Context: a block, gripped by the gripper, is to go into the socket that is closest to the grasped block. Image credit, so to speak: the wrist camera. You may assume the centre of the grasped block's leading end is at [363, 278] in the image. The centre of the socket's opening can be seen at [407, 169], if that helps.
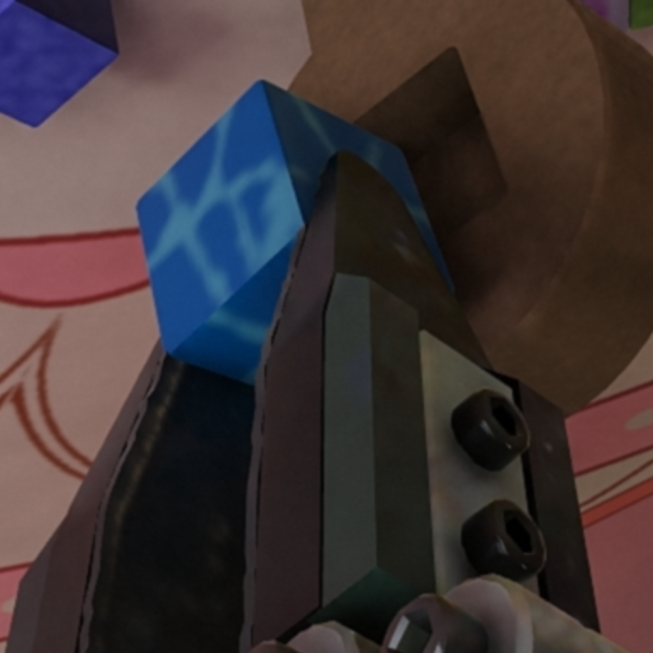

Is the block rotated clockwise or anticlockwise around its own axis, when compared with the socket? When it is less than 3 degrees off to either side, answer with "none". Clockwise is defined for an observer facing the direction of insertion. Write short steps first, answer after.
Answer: Across its leading end, its midline runs from [298, 337] to [431, 217]
Matched to the socket, that would run from [297, 331] to [433, 223]
So it's rolled about 4° anticlockwise
Answer: Anticlockwise
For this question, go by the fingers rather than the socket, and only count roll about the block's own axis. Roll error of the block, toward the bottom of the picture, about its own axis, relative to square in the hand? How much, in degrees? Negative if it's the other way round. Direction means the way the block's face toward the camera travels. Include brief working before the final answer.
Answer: Across its leading end, its midline runs from [298, 337] to [431, 217]
Square in the fingers, that would run from [298, 335] to [431, 219]
So it's rolled about 2° toward the top of the picture
Answer: -2
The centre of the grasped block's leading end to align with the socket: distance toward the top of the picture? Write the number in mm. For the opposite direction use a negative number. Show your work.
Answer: Leading end at [363, 278], socket at [407, 169]
Gap along the axis ≈ 8.2 mm
Pushed straight in, it lands at [415, 302]
Its miss has a component of 114.9 px toward the bottom of the picture
Scale that way ≈ 9.43 px/mm
Offset = 114.9 / 9.43 = 12.2 mm
Answer: +12.2
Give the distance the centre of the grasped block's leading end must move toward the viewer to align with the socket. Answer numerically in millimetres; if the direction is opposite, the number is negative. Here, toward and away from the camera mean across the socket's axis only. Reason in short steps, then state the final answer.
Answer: Leading end at [363, 278], socket at [407, 169]
Gap along the axis ≈ 8.2 mm
Pushed straight in, it lands at [415, 302]
Its miss has a component of 66.9 px toward the viewer
Scale that way ≈ 6.6 px/mm
Offset = 66.9 / 6.6 = 10.1 mm
Answer: -10.1
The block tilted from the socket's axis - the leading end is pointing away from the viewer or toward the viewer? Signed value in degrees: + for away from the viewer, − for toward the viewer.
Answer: -4
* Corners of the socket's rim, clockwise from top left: [317, 150], [454, 42], [509, 192], [357, 301]
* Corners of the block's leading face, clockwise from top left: [278, 264], [404, 146], [460, 295], [320, 417]
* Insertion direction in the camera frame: [0.65, 0.41, 0.64]
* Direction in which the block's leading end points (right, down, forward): [0.70, 0.40, 0.59]
